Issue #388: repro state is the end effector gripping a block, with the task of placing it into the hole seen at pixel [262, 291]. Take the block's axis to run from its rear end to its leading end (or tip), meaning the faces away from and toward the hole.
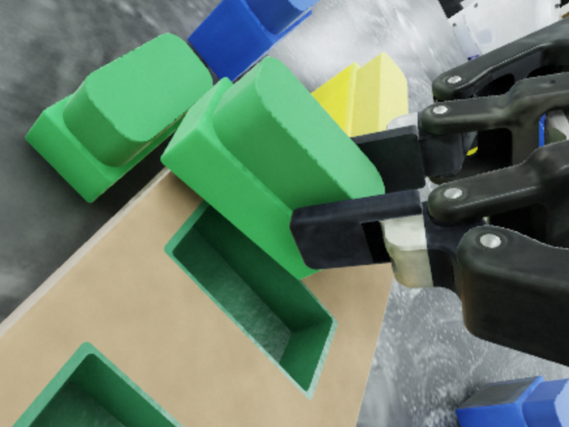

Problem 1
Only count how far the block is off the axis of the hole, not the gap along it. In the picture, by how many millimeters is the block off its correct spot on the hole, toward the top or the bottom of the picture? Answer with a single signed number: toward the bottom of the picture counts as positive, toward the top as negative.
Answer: -31 mm

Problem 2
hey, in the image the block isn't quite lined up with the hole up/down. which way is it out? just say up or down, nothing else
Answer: up

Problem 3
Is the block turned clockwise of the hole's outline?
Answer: No.

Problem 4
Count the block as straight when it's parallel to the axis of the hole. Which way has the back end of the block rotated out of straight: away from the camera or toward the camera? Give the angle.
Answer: Away from the camera, 4°

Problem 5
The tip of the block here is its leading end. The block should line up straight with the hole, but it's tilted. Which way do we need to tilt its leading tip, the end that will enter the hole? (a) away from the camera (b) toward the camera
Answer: a
